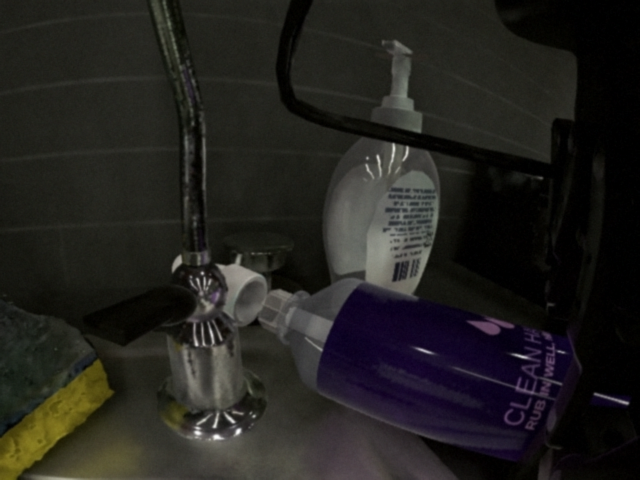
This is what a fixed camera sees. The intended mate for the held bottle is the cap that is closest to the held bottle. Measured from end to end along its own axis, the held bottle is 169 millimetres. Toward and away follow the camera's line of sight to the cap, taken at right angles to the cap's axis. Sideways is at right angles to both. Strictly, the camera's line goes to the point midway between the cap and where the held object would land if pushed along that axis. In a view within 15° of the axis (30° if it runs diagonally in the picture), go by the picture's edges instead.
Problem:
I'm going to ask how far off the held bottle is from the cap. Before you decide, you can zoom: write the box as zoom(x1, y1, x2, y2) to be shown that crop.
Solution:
zoom(200, 190, 410, 400)
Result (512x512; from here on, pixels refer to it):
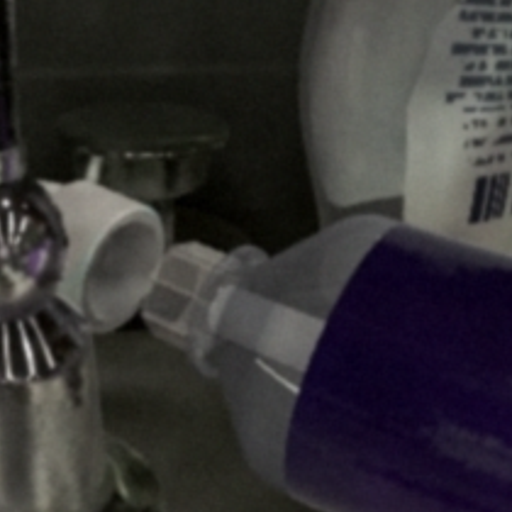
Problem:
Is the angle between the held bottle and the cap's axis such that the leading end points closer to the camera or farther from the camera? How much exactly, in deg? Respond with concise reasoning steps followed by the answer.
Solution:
If it were straight, the held bottle would be seen about 61° from end-on
It's seen about 59° from end-on
Its back end leans 61 - 59 = 2° closer to the camera, so its leading end points farther from the camera
Answer: 2° farther
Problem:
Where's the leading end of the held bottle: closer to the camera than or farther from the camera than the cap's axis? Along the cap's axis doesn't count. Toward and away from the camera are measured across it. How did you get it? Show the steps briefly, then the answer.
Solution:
Leading end at [173, 288], cap at [123, 271]
Gap along the axis ≈ 9.5 mm
Pushed straight in, it lands at [133, 269]
Its miss has a component of 8.2 px farther from the camera
Scale that way ≈ 2.95 px/mm
Offset = 8.2 / 2.95 = 2.8 mm
Answer: farther
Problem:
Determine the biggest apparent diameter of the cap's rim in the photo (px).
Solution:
107
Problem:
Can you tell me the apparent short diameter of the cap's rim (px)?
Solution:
60
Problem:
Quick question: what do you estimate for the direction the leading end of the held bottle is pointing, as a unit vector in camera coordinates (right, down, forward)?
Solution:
[-0.86, -0.23, 0.46]
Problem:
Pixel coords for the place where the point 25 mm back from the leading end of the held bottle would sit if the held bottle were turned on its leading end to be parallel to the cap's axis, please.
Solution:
[293, 342]
